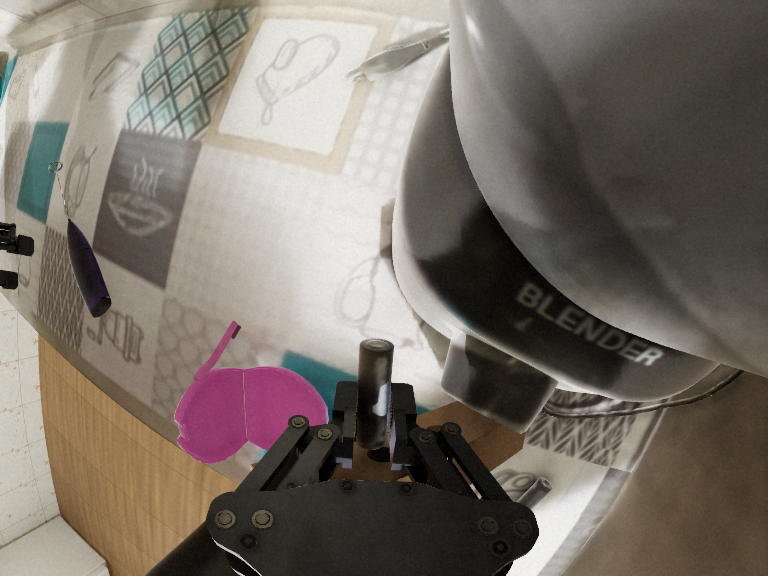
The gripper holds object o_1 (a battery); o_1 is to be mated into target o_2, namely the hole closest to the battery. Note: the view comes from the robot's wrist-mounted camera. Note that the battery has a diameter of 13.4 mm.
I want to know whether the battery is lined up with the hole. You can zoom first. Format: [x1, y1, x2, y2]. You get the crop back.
[300, 310, 470, 480]
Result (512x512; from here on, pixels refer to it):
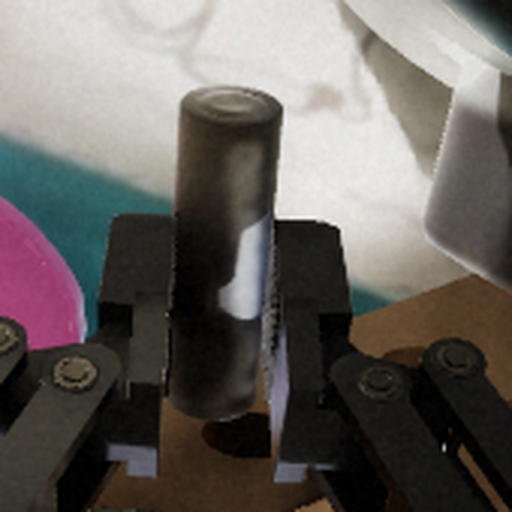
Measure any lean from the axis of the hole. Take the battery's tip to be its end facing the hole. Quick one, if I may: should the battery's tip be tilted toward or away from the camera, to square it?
Toward
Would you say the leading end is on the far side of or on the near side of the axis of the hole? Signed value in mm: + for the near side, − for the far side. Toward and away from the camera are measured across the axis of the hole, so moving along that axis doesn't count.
2.3
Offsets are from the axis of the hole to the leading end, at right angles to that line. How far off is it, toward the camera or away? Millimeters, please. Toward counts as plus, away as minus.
+2.3 mm
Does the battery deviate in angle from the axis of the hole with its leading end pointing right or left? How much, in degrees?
Left, 1 deg
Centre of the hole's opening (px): (249, 434)
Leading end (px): (210, 401)
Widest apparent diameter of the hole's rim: 96 px
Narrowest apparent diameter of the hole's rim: 47 px
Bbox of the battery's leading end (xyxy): [165, 375, 255, 428]
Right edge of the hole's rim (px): (298, 436)
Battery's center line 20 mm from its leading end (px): (218, 288)
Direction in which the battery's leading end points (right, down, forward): [-0.07, 0.97, 0.24]
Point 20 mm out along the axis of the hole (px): (258, 316)
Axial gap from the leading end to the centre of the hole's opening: 6.6 mm
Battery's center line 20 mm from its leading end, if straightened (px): (217, 277)
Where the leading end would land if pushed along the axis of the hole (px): (208, 439)
